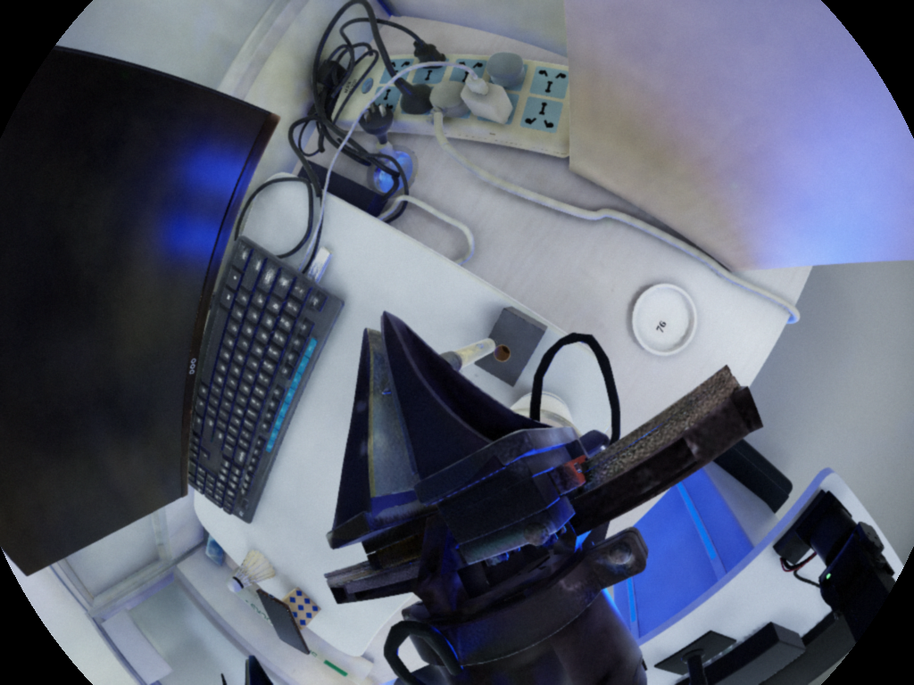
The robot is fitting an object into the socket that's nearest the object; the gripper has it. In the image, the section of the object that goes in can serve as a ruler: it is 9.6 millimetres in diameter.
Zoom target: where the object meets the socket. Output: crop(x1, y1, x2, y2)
crop(440, 300, 540, 400)
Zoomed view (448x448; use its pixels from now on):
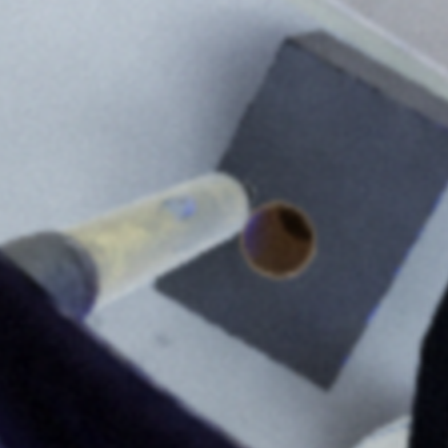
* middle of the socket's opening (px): (278, 240)
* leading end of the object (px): (236, 197)
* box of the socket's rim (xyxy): [243, 205, 312, 274]
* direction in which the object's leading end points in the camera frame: [0.34, -0.11, 0.93]
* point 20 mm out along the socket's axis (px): (253, 263)

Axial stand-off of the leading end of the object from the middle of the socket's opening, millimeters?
Can't tell exactly when looking along the axis: probably 5 to 30 mm. A look from the side would settle it.

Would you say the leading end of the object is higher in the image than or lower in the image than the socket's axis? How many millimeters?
higher, 7.7 mm

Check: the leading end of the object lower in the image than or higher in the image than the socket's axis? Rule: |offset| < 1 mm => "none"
higher

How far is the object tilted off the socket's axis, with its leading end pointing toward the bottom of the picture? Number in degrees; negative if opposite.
+2

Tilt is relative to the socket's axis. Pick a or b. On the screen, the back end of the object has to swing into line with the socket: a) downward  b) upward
a

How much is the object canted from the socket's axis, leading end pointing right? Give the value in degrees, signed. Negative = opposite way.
+3

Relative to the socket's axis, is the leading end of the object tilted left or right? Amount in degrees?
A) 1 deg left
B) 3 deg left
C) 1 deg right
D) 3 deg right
D
